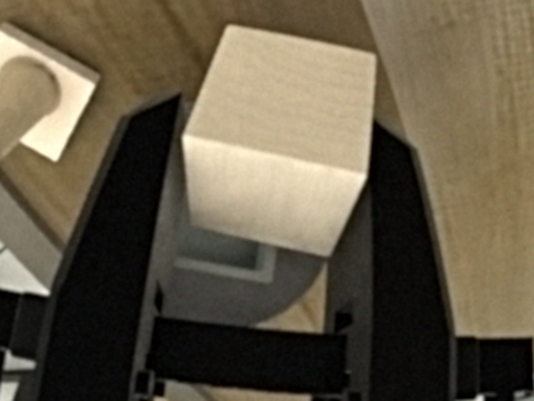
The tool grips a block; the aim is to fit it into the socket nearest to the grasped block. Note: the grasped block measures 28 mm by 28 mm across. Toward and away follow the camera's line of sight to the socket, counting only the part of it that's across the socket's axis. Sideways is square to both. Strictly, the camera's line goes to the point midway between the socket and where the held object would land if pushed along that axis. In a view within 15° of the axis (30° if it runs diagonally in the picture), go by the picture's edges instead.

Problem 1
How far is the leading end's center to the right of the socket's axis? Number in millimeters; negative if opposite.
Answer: 10.5
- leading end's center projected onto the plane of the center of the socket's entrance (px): (253, 222)
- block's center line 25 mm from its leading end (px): (287, 102)
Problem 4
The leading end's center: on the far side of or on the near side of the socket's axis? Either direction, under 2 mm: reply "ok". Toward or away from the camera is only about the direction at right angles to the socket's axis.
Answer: ok
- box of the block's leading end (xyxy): [189, 119, 346, 258]
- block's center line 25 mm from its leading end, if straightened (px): (301, 129)
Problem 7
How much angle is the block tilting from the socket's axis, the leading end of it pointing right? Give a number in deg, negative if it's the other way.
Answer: 8
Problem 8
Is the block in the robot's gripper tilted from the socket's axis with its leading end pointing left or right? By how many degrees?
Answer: right, 8 deg
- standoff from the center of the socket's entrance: 29.1 mm
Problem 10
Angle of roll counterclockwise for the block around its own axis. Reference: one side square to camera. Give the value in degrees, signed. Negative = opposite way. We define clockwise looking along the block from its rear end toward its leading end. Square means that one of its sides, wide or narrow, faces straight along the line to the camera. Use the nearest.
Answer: -3
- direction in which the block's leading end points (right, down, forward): [0.00, 0.58, 0.81]
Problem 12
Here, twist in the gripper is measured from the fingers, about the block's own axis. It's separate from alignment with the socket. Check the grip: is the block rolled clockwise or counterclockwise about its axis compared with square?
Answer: clockwise
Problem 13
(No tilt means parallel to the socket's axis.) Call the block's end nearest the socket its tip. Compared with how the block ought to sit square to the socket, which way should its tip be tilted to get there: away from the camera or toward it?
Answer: Away from the camera
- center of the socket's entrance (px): (216, 207)
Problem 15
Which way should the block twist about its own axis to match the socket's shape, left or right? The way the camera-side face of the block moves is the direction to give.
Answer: right
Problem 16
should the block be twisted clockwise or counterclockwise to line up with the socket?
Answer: counterclockwise
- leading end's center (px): (273, 183)
